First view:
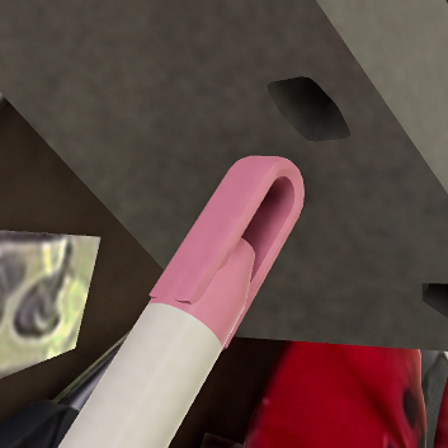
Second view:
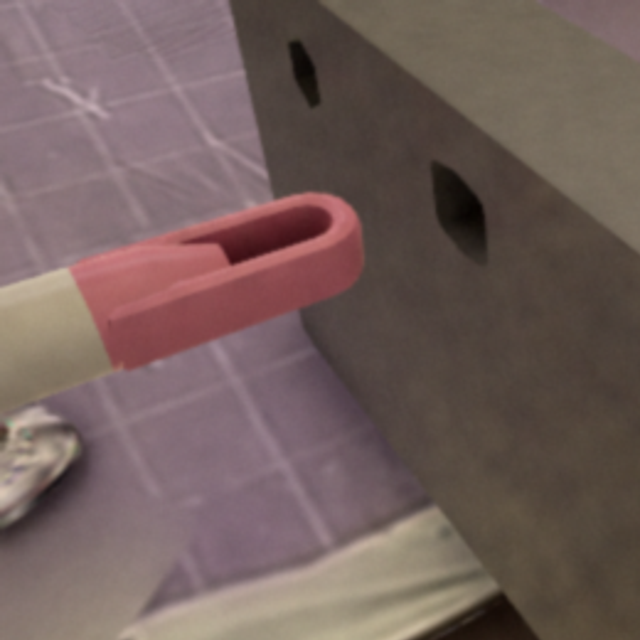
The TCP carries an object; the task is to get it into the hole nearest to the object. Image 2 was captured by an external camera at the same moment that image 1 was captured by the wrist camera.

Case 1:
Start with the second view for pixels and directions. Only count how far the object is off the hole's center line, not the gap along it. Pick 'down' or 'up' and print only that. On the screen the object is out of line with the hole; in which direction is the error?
up
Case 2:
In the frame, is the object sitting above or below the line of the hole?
Above
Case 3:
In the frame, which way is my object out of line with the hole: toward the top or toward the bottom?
top
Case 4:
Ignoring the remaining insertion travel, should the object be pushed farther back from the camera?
Yes.
